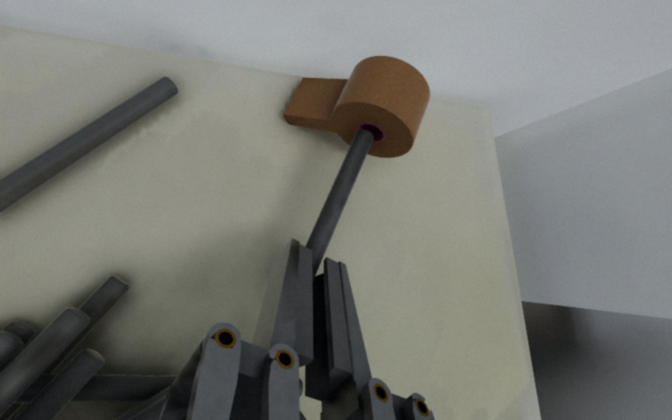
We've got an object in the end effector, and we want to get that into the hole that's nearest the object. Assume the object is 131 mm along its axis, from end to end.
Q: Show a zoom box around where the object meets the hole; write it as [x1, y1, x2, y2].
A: [320, 110, 420, 210]
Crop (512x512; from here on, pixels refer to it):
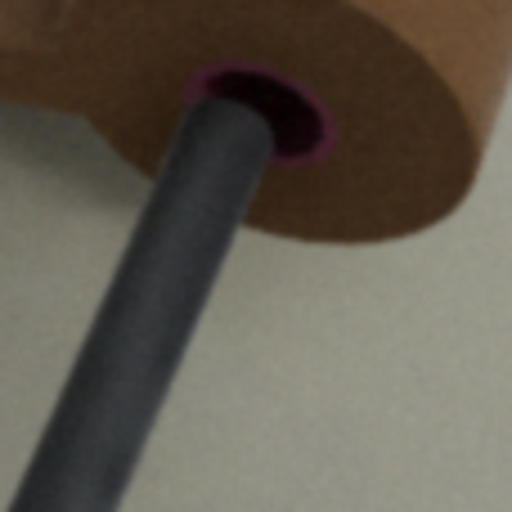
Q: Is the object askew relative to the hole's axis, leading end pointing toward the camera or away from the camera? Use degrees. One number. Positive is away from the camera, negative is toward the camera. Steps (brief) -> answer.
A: If it were straight, the object would be seen about 57° from end-on
It's seen about 60° from end-on
Its back end leans 60 - 57 = 3° away from the camera, so its leading end points toward the camera
So: -3
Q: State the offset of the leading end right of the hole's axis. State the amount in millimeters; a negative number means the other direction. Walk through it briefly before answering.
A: Leading end at [232, 120], hole at [260, 115]
Gap along the axis ≈ 1.9 mm
Pushed straight in, it lands at [238, 107]
Its miss has a component of 23.3 px left
Scale that way ≈ 8.62 px/mm
Offset = 23.3 / 8.62 = 2.7 mm
So: -2.7
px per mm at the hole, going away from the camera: 4.9
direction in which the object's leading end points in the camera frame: [0.38, -0.88, 0.28]
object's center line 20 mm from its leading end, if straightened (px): [170, 262]
